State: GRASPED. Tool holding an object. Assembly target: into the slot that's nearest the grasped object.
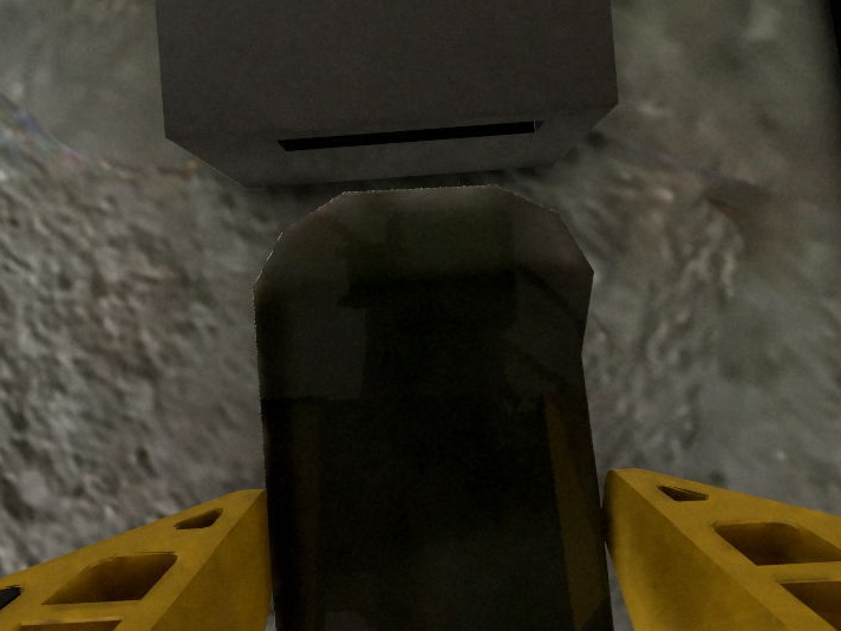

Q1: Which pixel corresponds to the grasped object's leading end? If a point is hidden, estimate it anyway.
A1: (414, 189)

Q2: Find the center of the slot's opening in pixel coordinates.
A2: (410, 136)

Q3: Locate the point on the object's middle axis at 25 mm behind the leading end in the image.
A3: (426, 334)

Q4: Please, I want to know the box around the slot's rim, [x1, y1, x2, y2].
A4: [276, 120, 545, 151]

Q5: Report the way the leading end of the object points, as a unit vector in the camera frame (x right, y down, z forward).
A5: [-0.08, -1.00, -0.02]

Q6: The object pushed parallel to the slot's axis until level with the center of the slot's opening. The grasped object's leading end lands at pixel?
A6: (408, 102)

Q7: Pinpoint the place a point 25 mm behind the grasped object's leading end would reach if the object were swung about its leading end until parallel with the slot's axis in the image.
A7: (426, 335)

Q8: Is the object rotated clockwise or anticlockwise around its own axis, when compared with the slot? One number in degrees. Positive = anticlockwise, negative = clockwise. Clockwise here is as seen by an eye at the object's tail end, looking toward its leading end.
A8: 1

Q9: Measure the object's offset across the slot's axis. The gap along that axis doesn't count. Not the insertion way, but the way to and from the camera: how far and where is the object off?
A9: 19.4 mm too close to the camera

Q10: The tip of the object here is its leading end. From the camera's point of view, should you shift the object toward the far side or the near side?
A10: The far side

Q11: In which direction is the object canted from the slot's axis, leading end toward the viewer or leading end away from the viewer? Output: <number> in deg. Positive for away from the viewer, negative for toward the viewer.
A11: -2
